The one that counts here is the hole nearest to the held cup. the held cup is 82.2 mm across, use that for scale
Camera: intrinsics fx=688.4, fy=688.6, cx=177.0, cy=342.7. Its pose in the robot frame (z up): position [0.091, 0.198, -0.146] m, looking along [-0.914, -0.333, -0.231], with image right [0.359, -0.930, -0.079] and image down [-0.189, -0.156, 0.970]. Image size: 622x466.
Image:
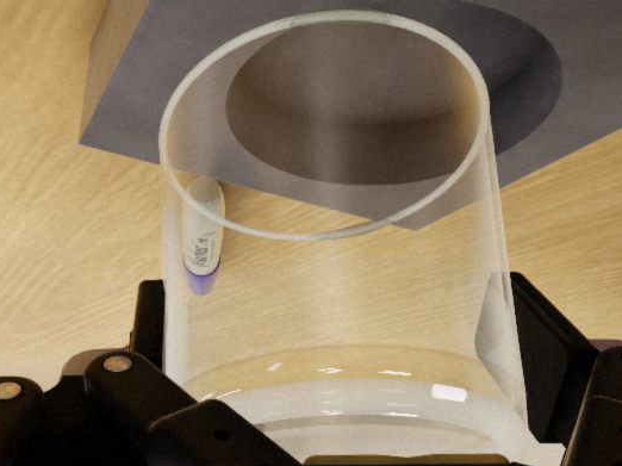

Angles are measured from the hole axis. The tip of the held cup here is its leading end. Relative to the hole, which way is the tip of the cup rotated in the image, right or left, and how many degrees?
Left, 5 degrees
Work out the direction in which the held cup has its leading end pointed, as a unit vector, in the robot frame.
[-0.21, -0.04, -0.98]
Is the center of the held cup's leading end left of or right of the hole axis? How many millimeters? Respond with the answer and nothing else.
17 mm left
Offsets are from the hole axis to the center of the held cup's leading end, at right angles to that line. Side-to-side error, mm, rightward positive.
-17 mm
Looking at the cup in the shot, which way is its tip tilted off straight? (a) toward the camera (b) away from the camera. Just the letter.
b
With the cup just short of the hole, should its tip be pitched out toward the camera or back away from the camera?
Out toward the camera
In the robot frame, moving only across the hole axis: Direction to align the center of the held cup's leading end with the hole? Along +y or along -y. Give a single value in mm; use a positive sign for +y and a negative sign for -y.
-20
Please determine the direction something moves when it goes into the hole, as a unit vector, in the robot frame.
[0.00, 0.00, -1.00]
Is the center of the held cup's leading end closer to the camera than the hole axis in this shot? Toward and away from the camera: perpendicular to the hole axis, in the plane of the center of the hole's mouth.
yes
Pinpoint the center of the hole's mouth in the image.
[384, 112]
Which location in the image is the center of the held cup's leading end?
[318, 142]
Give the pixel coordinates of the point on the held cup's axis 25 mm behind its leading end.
[323, 222]
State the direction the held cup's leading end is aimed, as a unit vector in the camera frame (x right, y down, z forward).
[0.04, -0.90, 0.43]
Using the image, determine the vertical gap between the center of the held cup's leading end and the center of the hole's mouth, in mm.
14
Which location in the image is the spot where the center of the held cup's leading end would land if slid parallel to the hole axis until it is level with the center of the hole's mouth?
[320, 94]
